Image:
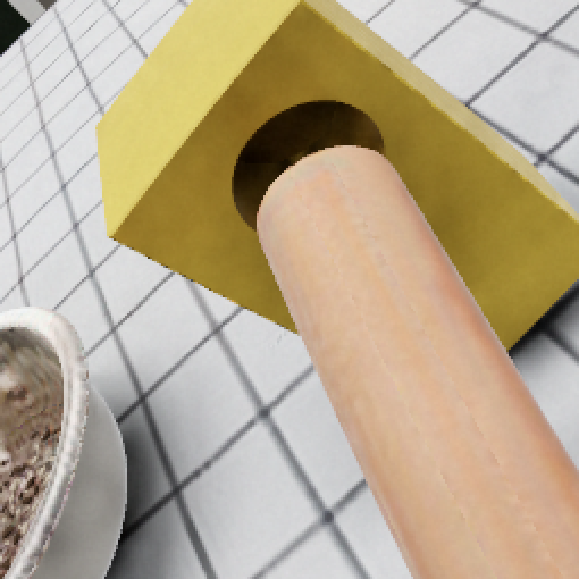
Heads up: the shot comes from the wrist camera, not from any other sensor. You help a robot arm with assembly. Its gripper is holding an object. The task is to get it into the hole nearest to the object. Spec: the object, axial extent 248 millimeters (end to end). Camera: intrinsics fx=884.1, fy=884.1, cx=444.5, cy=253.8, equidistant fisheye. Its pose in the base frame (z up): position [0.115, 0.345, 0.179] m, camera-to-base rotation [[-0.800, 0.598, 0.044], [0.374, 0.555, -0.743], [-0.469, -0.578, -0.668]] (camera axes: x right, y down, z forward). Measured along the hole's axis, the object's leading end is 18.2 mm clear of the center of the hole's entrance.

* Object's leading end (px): (321, 196)
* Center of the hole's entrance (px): (309, 173)
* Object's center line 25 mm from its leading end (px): (374, 298)
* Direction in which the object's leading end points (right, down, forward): [-0.42, -0.70, 0.58]
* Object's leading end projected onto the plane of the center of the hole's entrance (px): (297, 149)
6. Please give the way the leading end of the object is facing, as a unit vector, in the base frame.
[-0.05, -0.98, 0.21]
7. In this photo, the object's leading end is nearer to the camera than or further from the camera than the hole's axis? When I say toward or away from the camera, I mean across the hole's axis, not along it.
Nearer
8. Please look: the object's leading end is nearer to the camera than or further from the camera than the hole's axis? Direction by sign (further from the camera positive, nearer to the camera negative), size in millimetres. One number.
-6
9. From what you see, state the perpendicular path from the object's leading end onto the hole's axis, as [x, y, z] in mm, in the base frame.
[1.2, 0.0, -6.3]
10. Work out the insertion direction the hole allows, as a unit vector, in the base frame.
[0.00, -1.00, 0.00]
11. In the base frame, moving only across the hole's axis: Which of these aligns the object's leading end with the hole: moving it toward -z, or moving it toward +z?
-z
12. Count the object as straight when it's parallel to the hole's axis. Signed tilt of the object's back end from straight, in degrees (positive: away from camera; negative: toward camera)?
+13°
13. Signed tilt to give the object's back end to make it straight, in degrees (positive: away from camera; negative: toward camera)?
-13°
